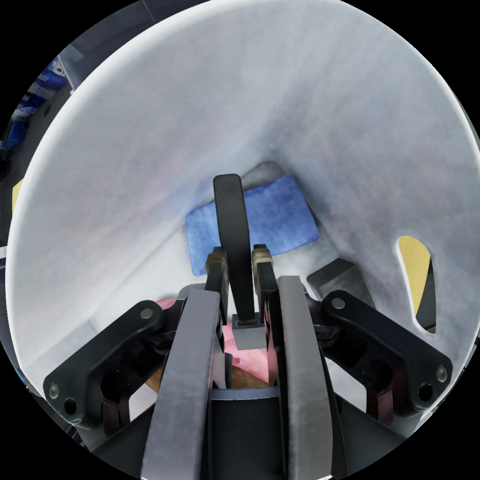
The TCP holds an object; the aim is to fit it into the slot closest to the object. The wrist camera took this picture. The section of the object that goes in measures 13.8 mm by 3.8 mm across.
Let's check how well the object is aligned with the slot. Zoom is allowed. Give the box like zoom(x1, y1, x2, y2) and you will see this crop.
zoom(190, 260, 290, 360)
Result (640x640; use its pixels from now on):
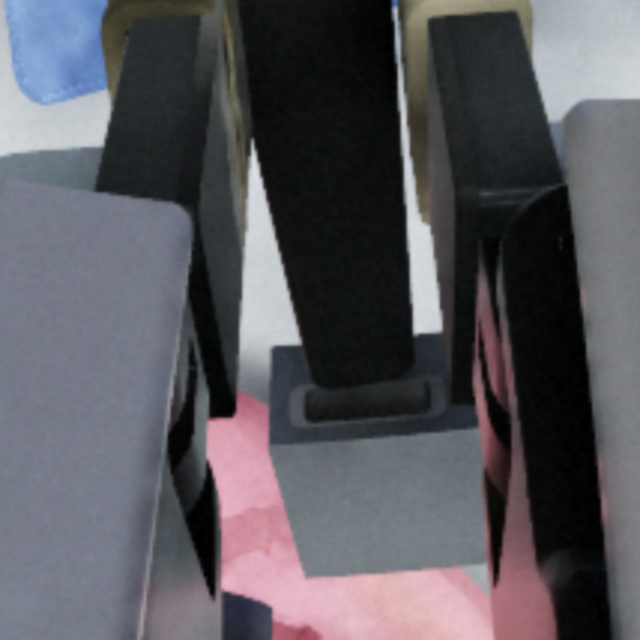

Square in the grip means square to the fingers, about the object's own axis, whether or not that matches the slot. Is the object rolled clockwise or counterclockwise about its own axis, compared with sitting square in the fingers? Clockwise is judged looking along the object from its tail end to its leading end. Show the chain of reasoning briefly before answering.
Across its leading end, its midline runs from (317, 385) to (411, 367)
Square in the fingers, that would run from (317, 380) to (412, 372)
So it's rolled about 7° counterclockwise
Answer: Counterclockwise

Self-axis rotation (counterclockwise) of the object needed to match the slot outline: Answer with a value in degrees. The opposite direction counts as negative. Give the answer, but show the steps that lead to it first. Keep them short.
Across its leading end, its midline runs from (317, 385) to (411, 367)
Matched to the slot, that would run from (317, 380) to (412, 372)
So it's rolled about 7° counterclockwise
Answer: -7

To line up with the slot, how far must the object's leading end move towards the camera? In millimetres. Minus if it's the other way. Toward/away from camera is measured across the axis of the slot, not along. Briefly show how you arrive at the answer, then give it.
Leading end at (364, 376), slot at (367, 401)
Gap along the axis ≈ 1.7 mm
Pushed straight in, it lands at (366, 384)
Its miss has a component of 16.5 px farther from the camera
Scale that way ≈ 6.53 px/mm
Offset = 16.5 / 6.53 = 2.5 mm
Answer: +2.5

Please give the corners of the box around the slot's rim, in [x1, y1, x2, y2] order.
[303, 378, 432, 423]

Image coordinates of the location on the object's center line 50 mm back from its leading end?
(319, 57)

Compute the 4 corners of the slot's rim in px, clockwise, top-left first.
(303, 388), (429, 378), (432, 412), (303, 423)

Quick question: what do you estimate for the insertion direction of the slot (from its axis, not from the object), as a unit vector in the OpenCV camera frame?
[0.11, 0.88, 0.47]

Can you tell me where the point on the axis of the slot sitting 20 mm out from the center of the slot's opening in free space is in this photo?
(351, 296)
